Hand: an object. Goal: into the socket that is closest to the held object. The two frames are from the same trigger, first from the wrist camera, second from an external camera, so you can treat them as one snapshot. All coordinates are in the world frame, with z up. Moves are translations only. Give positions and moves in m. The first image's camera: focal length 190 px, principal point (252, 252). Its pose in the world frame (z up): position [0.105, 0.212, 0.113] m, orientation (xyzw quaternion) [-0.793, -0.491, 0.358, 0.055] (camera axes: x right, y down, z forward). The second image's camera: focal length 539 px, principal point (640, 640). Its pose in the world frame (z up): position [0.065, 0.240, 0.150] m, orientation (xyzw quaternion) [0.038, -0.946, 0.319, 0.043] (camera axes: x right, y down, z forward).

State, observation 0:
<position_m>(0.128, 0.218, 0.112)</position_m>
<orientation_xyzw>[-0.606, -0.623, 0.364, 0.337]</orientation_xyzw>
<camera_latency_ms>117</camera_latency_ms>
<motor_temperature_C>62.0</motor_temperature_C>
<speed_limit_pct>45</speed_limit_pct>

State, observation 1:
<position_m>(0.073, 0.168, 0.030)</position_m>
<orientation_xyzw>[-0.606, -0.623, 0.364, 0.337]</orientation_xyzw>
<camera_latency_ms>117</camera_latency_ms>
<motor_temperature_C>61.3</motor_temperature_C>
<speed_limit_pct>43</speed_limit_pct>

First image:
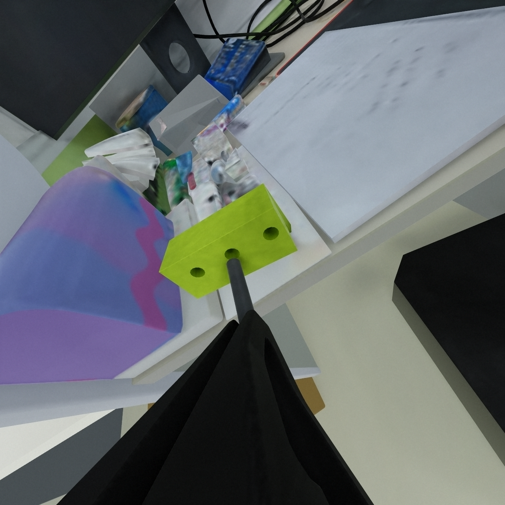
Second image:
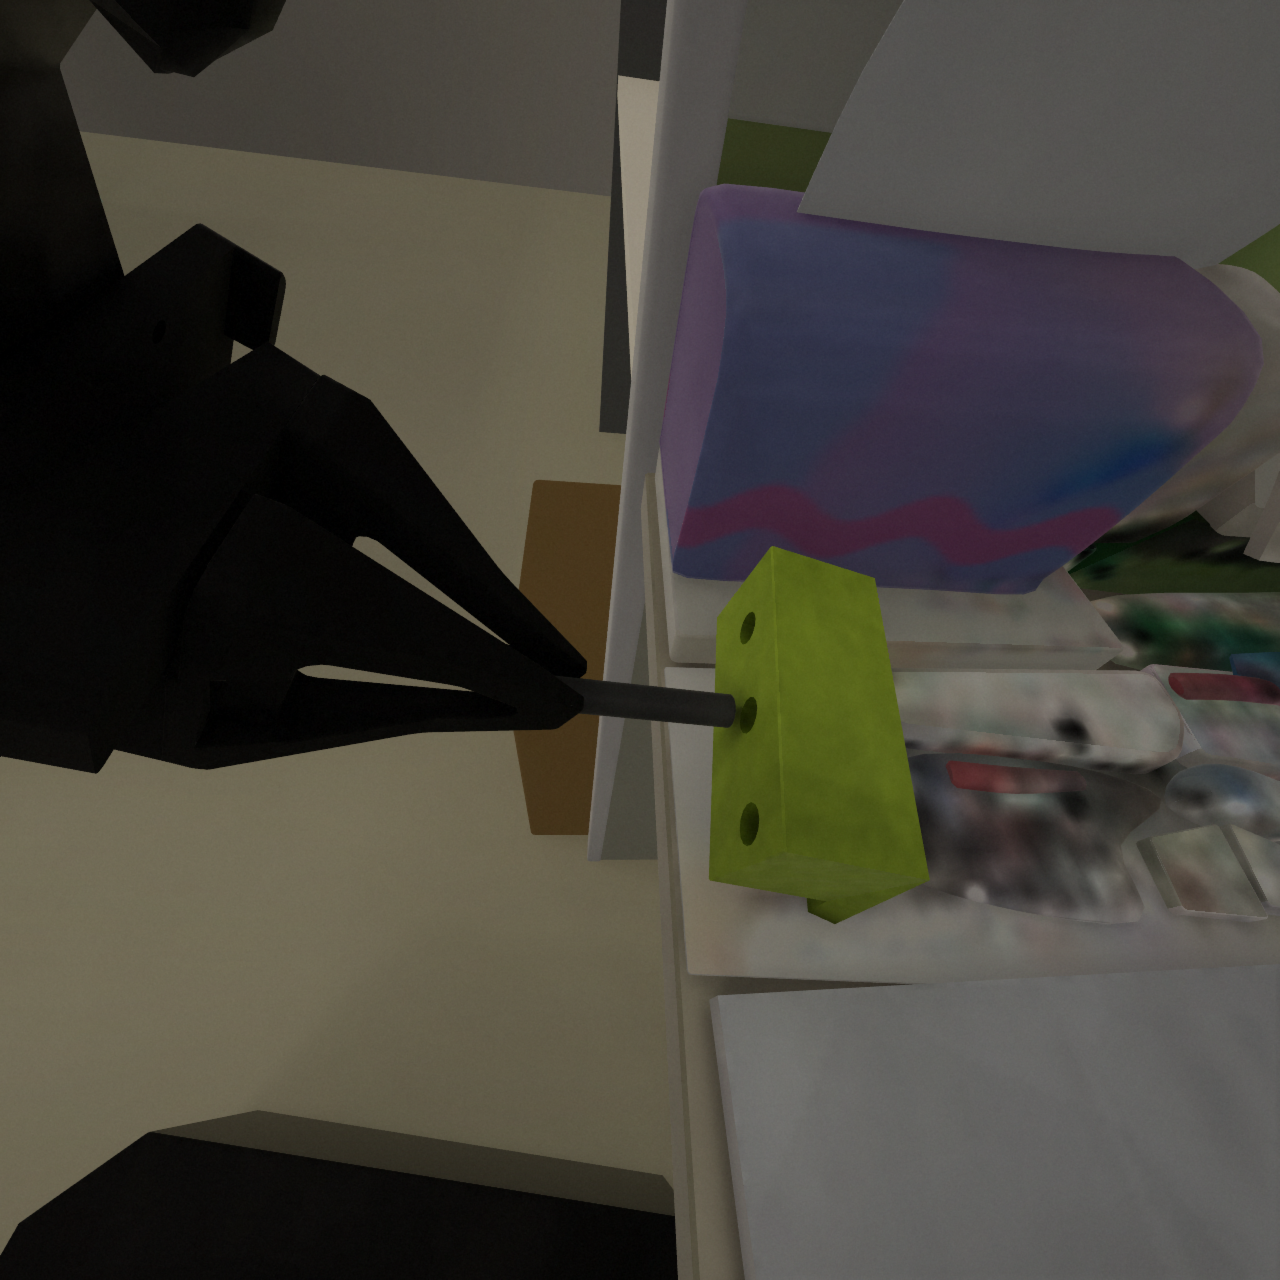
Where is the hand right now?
(0.073, 0.168, 0.030)
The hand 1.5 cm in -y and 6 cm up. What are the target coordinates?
(0.073, 0.153, 0.090)
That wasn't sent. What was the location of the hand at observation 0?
(0.128, 0.218, 0.112)
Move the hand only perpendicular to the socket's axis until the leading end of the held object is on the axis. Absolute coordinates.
(0.072, 0.170, 0.034)
